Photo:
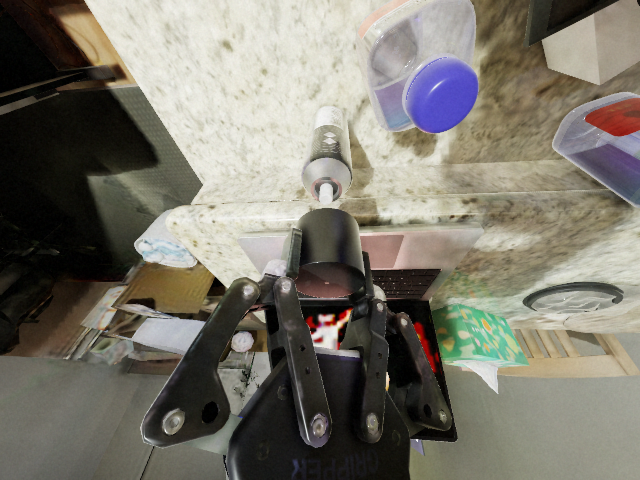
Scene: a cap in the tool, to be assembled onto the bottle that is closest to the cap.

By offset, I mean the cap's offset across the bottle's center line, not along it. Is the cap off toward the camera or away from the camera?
away from the camera

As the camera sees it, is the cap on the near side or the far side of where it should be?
the far side

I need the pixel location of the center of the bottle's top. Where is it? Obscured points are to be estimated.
(325, 200)

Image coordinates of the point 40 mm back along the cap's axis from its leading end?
(327, 274)

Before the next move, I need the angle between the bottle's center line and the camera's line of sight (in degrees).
40°

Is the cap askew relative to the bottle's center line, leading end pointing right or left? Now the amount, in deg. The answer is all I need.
Left, 2°

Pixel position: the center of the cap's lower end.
(326, 231)

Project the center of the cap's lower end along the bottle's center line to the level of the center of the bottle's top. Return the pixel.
(327, 206)

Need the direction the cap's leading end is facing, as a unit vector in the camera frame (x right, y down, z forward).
[0.02, -0.77, 0.63]

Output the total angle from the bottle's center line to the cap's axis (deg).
2°
